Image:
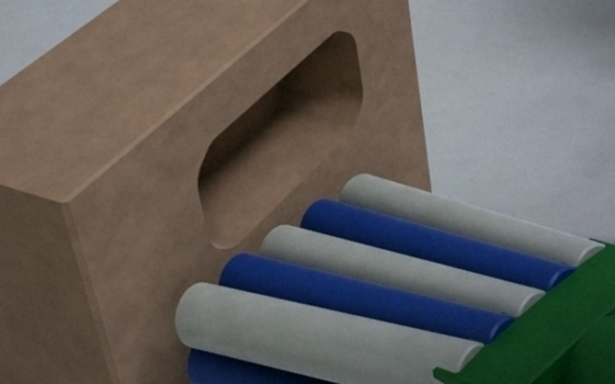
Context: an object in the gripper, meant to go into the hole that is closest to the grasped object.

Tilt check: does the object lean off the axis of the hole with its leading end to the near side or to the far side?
Far side
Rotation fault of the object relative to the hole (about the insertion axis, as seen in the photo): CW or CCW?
CW
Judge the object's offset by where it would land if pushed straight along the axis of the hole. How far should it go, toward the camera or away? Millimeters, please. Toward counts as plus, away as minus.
-8.8 mm
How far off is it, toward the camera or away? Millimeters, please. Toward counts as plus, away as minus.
+8.8 mm
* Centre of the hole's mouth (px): (286, 135)
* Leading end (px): (283, 274)
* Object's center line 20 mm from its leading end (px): (387, 313)
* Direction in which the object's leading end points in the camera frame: [-0.70, -0.17, 0.69]
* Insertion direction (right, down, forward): [-0.82, -0.18, 0.54]
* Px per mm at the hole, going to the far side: 3.5
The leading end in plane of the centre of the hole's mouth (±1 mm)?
No
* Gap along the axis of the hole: 11.2 mm
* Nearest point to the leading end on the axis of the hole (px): (348, 150)
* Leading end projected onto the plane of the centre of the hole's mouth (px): (221, 255)
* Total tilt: 11°
